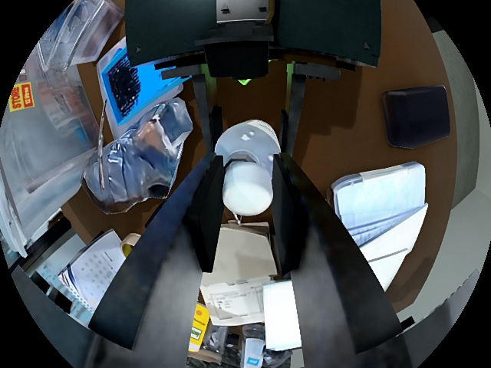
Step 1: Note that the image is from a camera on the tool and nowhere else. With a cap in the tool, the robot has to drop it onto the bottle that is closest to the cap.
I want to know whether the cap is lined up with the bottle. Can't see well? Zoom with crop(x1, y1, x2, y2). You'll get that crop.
crop(200, 140, 300, 240)
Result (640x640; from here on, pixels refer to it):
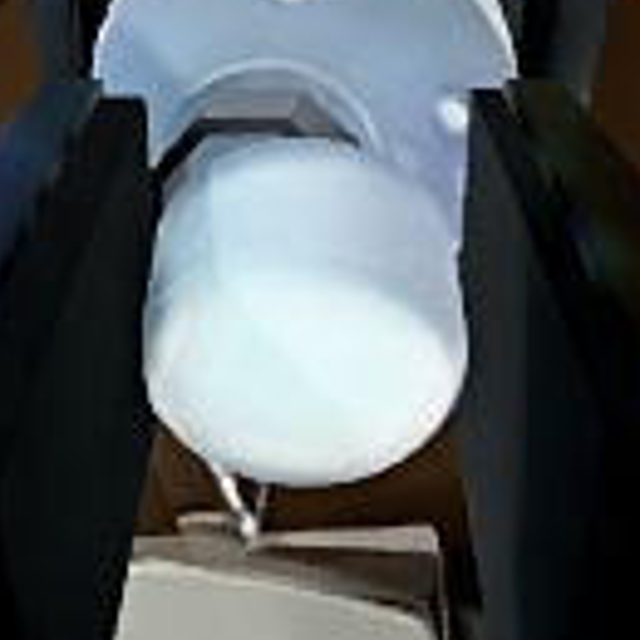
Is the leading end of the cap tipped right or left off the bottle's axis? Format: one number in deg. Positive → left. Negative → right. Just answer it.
11
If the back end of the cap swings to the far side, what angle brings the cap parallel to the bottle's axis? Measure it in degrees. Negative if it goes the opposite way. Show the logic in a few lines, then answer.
Leading end at (304, 263)
10 mm back along its center line: (302, 360)
If it were straight, that would be at (286, 323)
The difference has a component of 32.5 px to the far side
At about 13.54 px/mm, that's 32.5 / 13.54 = 2.4 mm
Its back end leans asin(2.4 / 10) = 14° that way, so its leading end points to the near side
Answer: -14
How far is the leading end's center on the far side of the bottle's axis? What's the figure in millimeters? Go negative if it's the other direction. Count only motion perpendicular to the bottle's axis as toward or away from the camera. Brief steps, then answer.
Leading end at (304, 263), bottle at (248, 220)
Gap along the axis ≈ 4.0 mm
Pushed straight on, it lands at (310, 243)
Its miss has a component of 0.3 px to the far side
Scale that way ≈ 12.13 px/mm
Offset = 0.3 / 12.13 = 0.0 mm
Answer: 0.0
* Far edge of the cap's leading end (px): (257, 364)
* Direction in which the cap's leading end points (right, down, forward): [0.02, -0.65, 0.76]
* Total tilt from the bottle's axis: 18 deg
